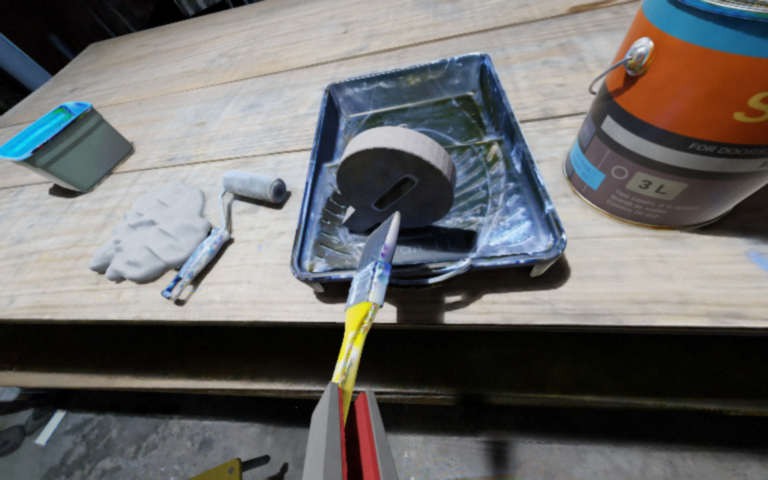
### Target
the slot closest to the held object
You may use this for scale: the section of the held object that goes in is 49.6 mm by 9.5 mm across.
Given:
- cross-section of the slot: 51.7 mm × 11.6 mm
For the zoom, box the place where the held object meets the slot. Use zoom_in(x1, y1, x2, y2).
zoom_in(180, 130, 470, 420)
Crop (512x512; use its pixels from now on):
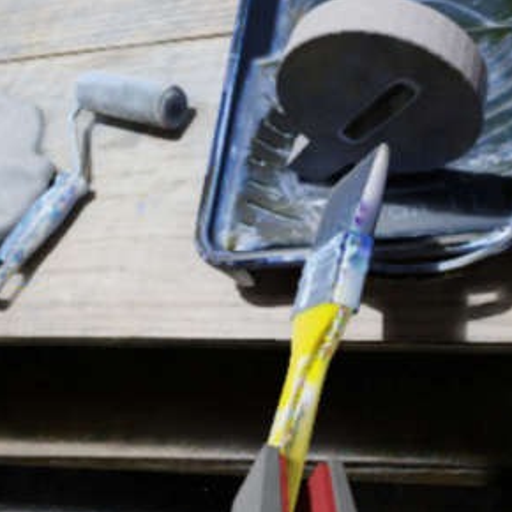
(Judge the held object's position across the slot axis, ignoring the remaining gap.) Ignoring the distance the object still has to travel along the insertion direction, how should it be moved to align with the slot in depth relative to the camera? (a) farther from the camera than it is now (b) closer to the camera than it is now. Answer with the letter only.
b
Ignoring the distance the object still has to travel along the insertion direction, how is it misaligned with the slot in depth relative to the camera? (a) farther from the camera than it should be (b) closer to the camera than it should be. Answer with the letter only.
a
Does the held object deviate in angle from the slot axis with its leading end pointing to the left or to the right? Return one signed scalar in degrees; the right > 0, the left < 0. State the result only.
-1
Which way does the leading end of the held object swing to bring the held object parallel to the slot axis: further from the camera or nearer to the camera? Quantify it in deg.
nearer, 1°
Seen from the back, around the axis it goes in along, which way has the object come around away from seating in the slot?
Counterclockwise
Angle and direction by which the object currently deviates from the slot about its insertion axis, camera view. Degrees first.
4° counterclockwise
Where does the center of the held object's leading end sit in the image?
(359, 168)
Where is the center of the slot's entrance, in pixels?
(375, 114)
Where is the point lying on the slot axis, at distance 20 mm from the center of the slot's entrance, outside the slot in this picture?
(365, 150)
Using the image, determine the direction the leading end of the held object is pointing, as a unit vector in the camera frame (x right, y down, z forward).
[0.21, -0.85, 0.49]
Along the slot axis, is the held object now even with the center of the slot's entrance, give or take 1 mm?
no
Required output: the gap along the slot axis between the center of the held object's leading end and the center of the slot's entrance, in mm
24.1 mm
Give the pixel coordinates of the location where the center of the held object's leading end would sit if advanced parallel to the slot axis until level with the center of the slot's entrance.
(371, 125)
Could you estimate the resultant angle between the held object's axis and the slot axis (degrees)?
2°
